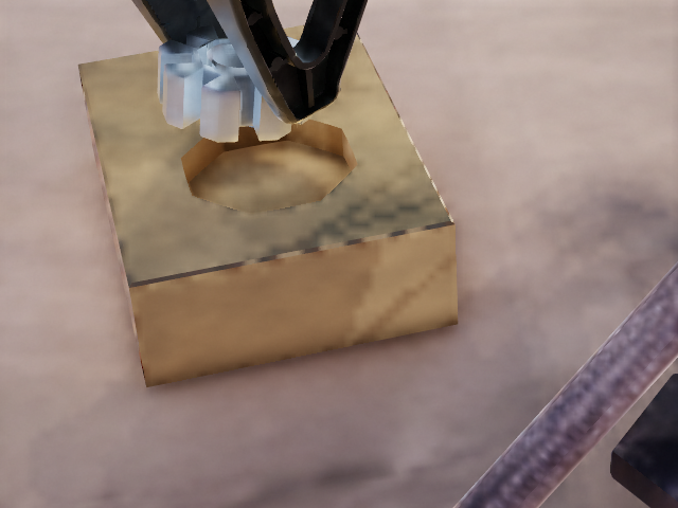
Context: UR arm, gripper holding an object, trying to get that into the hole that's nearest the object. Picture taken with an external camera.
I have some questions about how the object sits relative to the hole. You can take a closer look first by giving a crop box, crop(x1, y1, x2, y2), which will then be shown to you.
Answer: crop(40, 0, 460, 420)
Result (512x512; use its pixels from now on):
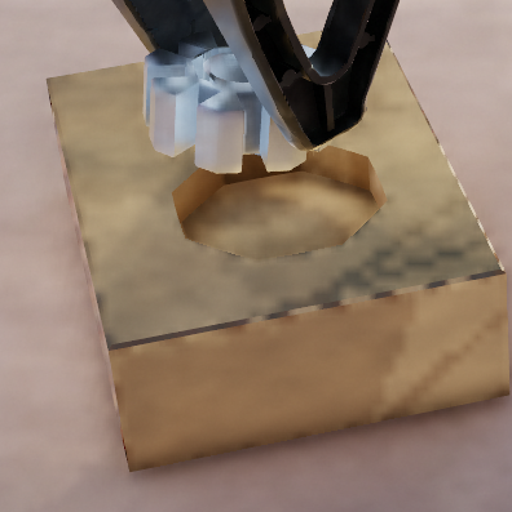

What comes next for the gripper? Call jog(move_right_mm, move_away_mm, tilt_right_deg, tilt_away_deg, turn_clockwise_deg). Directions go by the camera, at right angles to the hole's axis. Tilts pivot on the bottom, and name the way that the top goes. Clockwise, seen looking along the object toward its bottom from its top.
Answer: jog(5.8, -5.8, -9, -4, 0)
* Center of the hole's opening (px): [278, 196]
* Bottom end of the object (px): [236, 131]
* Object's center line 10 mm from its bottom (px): [239, 78]
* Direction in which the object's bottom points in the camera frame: [-0.08, 0.85, 0.53]
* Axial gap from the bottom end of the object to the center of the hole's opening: 10.4 mm
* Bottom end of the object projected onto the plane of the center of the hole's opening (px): [242, 181]
